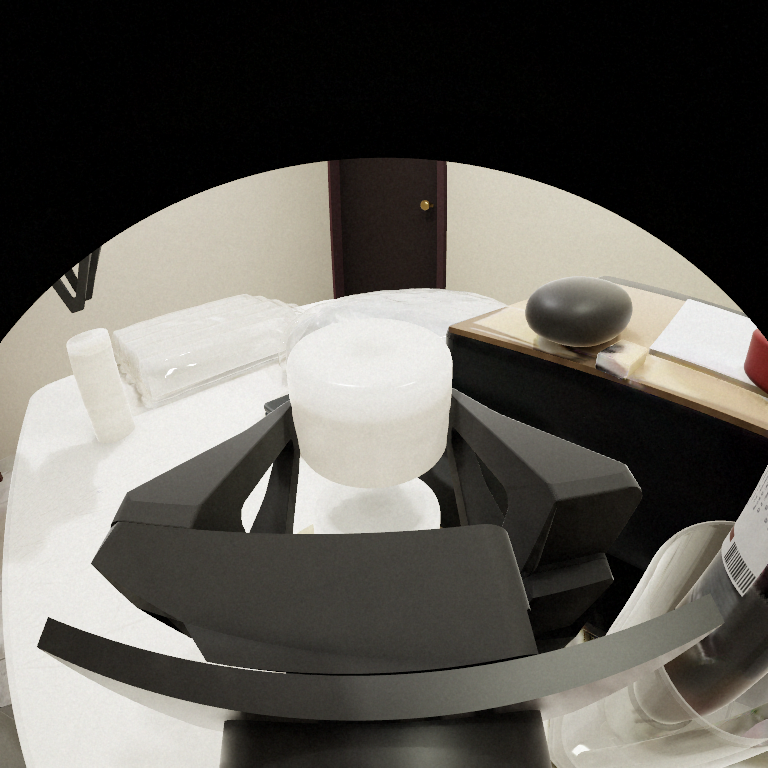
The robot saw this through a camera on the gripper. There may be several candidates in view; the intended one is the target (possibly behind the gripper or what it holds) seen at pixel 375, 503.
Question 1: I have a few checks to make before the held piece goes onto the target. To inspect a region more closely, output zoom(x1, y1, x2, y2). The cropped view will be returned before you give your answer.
zoom(190, 230, 580, 620)
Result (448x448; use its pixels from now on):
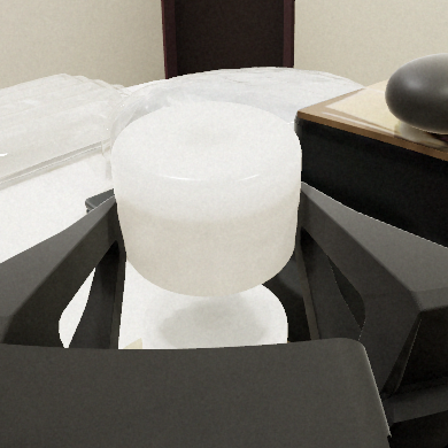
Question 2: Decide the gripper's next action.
Swing the held piece's rear end 7 degrees away from the camera, pivoting on its lower end. Shift the held piece 2.6 mm toward the camera. Then push it straight on.
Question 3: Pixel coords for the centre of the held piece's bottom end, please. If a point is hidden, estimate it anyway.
(209, 233)
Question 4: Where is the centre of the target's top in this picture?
(213, 314)
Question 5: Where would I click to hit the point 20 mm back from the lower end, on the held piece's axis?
(207, 179)
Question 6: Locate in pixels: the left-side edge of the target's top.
(143, 315)
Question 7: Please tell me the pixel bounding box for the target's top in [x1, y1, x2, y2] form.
[143, 271, 283, 367]
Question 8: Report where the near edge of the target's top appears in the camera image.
(216, 368)
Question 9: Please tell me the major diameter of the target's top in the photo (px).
140
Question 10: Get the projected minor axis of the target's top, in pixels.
95
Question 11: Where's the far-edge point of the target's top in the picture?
(211, 270)
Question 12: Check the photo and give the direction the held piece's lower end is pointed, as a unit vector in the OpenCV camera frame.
[0.02, 0.84, 0.54]
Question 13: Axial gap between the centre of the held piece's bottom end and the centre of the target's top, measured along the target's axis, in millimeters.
32.6 mm
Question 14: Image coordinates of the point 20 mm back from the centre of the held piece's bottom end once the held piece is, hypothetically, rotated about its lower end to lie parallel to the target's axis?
(207, 175)
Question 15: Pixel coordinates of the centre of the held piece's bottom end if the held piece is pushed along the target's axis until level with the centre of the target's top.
(213, 309)
